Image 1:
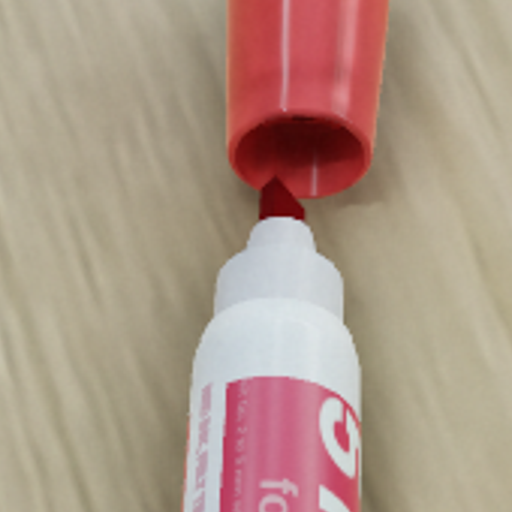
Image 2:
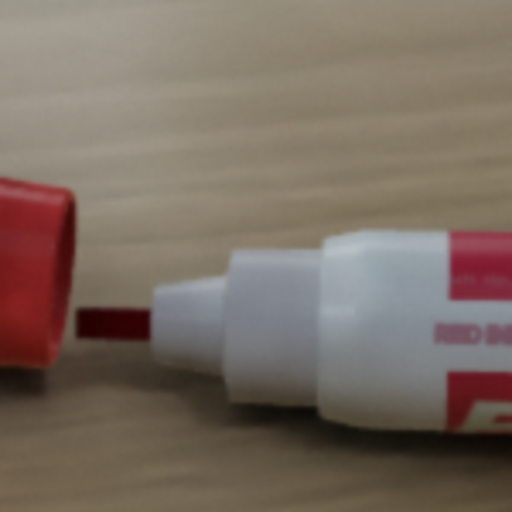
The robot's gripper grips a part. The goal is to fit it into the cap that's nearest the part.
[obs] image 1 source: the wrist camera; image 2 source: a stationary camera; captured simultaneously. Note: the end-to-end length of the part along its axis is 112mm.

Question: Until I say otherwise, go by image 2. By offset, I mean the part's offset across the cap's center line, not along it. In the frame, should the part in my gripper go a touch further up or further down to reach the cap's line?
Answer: up
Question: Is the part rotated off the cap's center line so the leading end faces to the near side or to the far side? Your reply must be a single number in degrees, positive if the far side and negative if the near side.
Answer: 3
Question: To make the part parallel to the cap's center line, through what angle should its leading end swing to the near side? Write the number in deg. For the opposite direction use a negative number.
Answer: 3
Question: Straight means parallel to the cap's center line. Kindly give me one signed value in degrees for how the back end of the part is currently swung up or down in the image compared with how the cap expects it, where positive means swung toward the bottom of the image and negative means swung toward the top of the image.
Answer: -5°
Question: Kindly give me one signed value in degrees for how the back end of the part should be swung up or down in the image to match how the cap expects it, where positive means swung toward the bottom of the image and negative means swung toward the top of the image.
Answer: +5°
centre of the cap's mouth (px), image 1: [299, 156]
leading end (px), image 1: [277, 187]
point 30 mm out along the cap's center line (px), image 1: [285, 407]
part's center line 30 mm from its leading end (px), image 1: [267, 419]
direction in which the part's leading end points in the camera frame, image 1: [0.05, -0.86, 0.51]
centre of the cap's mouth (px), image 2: [62, 279]
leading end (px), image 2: [78, 322]
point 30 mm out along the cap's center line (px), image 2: [417, 319]
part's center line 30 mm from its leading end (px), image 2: [437, 331]
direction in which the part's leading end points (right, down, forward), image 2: [-0.99, -0.02, 0.14]
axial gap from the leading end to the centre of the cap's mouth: 1.8 mm
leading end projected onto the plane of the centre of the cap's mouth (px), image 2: [57, 320]
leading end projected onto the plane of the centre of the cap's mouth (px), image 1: [278, 173]
